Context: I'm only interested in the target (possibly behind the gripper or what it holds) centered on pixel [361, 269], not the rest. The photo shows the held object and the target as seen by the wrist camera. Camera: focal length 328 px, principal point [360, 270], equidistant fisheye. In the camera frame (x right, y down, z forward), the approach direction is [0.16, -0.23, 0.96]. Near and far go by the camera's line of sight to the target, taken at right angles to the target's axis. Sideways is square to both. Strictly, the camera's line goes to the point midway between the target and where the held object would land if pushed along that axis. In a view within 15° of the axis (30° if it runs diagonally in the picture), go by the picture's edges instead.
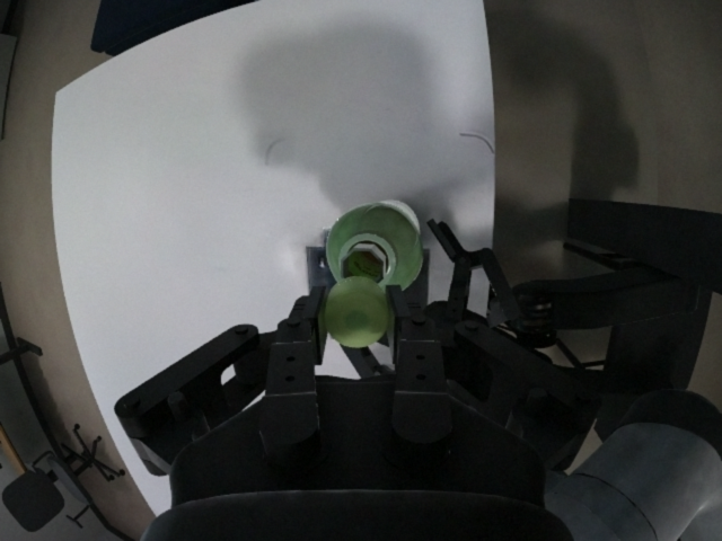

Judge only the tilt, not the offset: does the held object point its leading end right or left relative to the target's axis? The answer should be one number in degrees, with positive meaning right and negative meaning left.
-10

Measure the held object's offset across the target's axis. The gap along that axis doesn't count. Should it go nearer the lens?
Yes

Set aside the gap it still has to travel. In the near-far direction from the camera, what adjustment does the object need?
Move it nearer the camera.

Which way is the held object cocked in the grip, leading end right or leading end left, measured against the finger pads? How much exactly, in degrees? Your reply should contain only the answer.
0°

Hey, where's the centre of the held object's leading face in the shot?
[356, 304]

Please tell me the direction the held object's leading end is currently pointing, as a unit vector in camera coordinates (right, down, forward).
[-0.01, -0.29, 0.96]

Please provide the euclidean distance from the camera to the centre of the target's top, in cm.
16.9 cm

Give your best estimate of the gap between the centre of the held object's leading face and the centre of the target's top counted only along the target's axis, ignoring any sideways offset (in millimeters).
14.1 mm

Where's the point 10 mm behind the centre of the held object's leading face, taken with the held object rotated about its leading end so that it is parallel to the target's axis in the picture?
[353, 311]

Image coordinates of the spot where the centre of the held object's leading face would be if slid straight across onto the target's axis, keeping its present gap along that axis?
[357, 276]

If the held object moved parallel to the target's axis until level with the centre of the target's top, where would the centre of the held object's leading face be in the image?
[361, 296]
